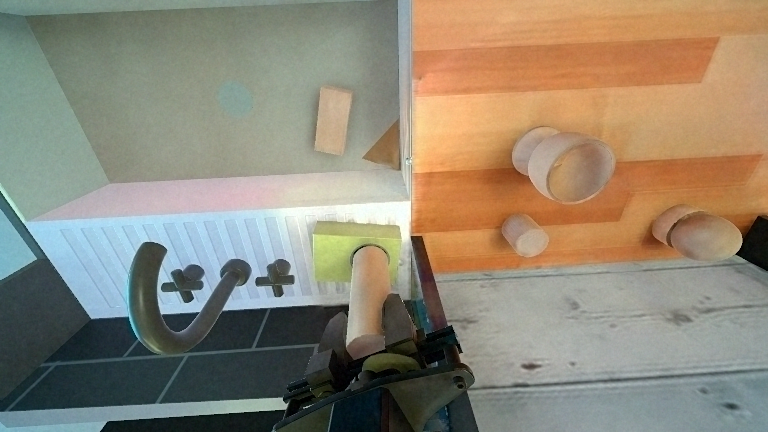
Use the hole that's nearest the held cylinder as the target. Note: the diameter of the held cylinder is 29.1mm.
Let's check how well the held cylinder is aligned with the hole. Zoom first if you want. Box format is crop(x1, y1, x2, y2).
crop(270, 200, 450, 380)
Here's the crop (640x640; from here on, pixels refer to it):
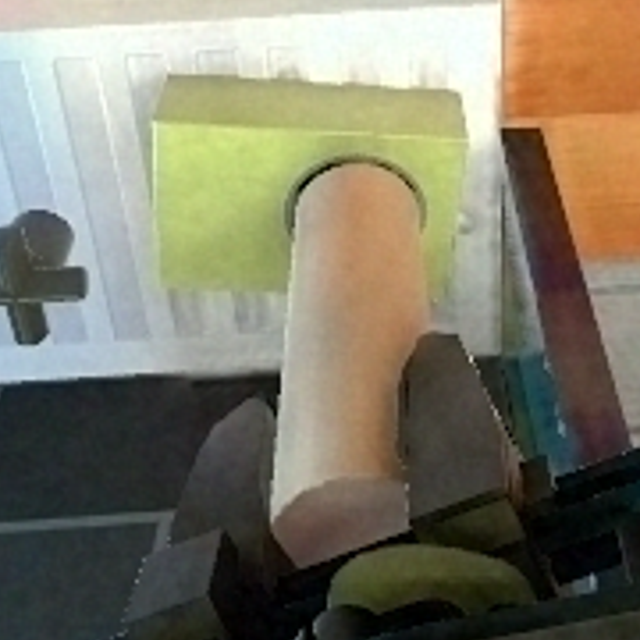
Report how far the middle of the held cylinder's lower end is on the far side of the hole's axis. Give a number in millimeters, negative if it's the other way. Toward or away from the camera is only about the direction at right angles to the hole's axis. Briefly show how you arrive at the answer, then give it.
Leading end at (357, 215), hole at (355, 214)
Gap along the axis ≈ 9.6 mm
Pushed straight in, it lands at (357, 192)
Its miss has a component of 21.9 px toward the camera
Scale that way ≈ 3.32 px/mm
Offset = 21.9 / 3.32 = 6.6 mm
Answer: -6.6
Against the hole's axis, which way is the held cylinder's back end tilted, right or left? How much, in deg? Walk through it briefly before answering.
Leading end at (357, 215)
50 mm back along its center line: (358, 366)
If it were straight, that would be at (357, 369)
The difference has a component of 0.8 px right
At about 5.14 px/mm, that's 0.8 / 5.14 = 0.2 mm
Its back end leans asin(0.2 / 50) = 0° that way
Answer: 0°
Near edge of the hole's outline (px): (355, 159)
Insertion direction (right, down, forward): [-0.04, -0.46, 0.89]
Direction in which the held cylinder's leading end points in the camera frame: [-0.05, -0.45, 0.89]
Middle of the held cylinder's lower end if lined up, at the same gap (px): (355, 238)
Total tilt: 1°
